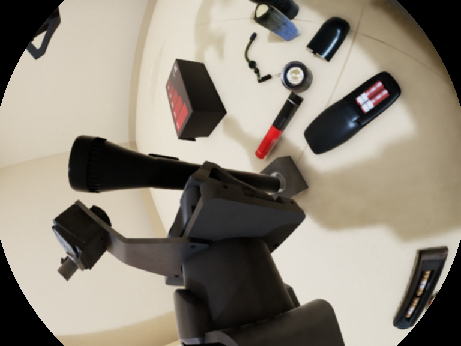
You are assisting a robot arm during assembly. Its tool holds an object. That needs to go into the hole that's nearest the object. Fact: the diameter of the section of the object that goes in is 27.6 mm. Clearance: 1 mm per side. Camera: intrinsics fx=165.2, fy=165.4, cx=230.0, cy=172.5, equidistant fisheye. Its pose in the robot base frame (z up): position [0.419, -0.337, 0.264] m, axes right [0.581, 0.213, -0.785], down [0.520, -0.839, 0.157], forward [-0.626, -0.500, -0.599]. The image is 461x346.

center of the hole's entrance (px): [276, 182]
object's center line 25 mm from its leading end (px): [262, 184]
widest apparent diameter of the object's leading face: 18 px
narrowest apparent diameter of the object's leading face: 14 px
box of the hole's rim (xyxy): [269, 172, 284, 191]
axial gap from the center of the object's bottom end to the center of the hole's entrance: 3.9 mm
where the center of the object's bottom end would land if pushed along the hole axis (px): [274, 184]
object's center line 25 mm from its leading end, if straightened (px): [262, 188]

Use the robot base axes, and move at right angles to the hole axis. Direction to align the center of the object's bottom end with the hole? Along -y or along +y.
+y

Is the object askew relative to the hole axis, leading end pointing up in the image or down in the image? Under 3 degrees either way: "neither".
down

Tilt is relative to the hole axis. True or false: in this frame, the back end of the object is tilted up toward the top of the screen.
True

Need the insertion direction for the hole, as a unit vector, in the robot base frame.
[0.00, 0.00, -1.00]

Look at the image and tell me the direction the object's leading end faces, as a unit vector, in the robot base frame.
[0.12, -0.23, -0.96]

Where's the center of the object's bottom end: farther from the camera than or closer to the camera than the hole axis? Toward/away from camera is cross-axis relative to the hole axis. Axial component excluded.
farther

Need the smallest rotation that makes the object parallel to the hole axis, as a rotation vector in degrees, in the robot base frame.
[14, 7, 0]

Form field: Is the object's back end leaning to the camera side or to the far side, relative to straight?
The back end leans 6° to the camera side.
